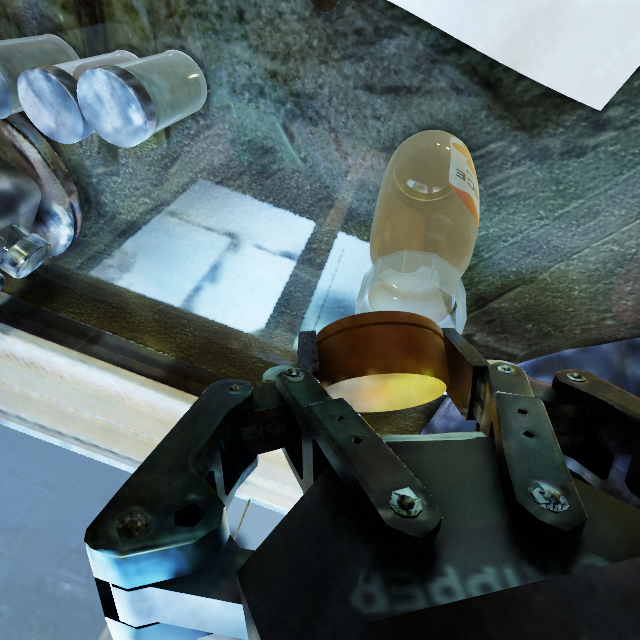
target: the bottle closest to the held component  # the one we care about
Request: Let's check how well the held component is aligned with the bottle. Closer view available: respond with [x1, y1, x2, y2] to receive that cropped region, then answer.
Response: [230, 170, 510, 450]
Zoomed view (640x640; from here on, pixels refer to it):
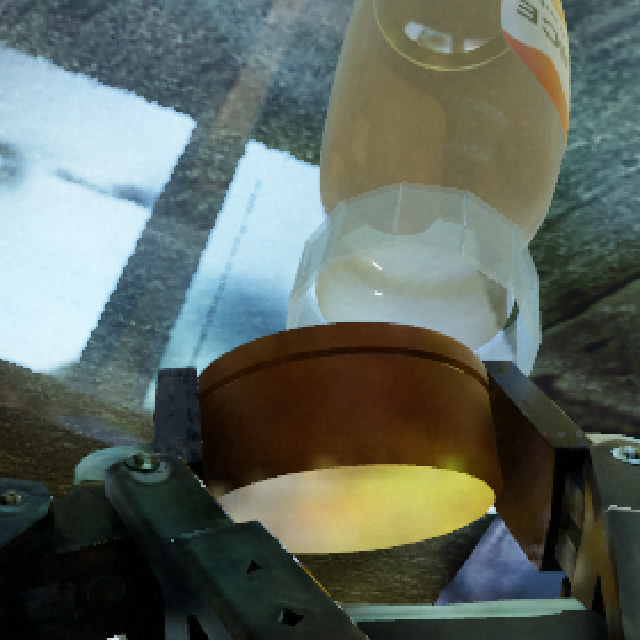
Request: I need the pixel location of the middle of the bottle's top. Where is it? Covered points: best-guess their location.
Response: [406, 345]
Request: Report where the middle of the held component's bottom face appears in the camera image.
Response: [334, 391]
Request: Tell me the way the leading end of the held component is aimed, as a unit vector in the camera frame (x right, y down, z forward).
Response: [-0.03, -0.87, 0.49]
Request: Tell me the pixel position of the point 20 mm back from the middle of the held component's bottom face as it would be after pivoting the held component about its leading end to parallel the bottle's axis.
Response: [317, 473]
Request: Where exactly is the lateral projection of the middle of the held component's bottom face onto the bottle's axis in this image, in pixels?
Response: [400, 393]
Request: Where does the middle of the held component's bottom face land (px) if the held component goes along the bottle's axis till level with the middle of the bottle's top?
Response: [343, 344]
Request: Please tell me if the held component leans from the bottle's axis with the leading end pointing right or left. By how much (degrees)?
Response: Left, 14.7°
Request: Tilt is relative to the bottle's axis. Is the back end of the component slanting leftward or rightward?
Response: It slants rightward.
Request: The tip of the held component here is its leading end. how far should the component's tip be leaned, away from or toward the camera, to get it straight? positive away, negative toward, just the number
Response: +19.5°
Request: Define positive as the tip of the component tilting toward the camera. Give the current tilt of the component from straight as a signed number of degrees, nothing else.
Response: 19.5
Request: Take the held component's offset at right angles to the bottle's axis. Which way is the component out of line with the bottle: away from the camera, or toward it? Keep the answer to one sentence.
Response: It is out of line away from the camera.
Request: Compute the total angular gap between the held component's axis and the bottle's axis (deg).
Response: 24.3°
